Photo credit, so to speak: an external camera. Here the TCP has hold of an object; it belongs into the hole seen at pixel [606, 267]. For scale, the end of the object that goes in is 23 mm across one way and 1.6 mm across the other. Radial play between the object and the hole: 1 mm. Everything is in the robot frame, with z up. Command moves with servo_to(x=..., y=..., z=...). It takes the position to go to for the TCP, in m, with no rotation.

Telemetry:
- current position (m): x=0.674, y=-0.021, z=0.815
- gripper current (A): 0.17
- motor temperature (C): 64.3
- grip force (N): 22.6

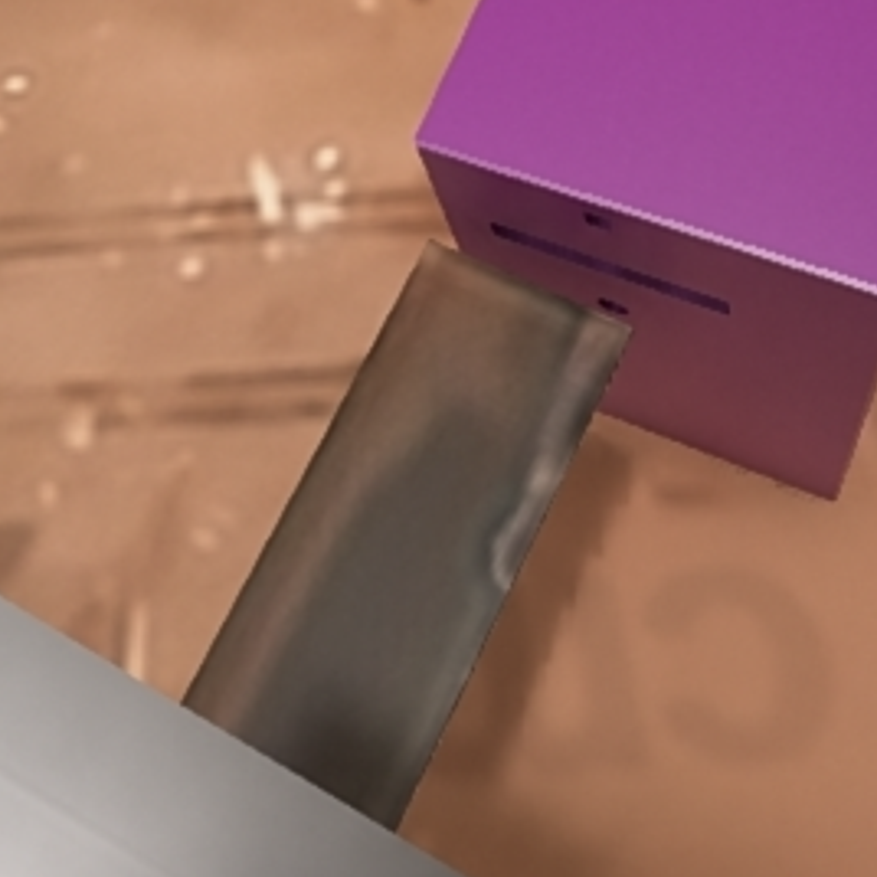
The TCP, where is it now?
x=0.674, y=-0.021, z=0.815

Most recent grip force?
22.6 N

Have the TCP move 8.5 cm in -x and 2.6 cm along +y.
servo_to(x=0.589, y=0.005, z=0.815)
